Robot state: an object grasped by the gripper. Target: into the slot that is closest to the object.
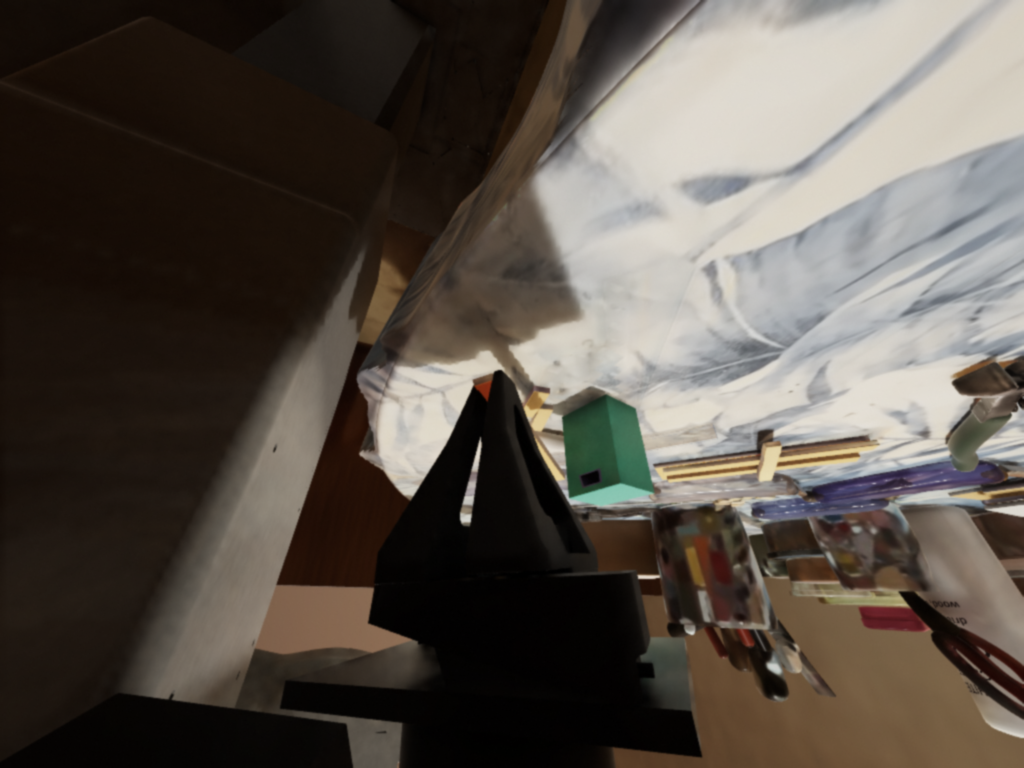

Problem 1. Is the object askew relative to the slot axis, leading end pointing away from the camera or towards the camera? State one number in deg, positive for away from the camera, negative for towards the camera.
23
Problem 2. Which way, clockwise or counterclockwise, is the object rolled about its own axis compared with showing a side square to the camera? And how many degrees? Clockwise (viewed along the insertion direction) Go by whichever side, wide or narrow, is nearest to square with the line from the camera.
Clockwise, 33 deg
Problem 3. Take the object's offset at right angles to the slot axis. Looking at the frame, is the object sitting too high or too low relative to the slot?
Too low
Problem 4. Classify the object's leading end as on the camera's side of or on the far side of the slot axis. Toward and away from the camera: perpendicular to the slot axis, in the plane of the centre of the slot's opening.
Far side
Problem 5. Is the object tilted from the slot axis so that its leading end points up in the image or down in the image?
Down
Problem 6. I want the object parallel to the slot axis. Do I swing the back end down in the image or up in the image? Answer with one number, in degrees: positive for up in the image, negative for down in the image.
-19
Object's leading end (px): [555, 478]
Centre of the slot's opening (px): [589, 478]
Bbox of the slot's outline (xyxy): [580, 470, 599, 485]
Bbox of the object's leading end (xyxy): [547, 473, 565, 482]
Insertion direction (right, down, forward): [0.80, 0.33, 0.50]
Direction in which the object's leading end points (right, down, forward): [0.41, 0.61, 0.68]
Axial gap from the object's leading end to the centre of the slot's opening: 14.2 mm
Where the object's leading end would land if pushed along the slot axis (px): [572, 482]
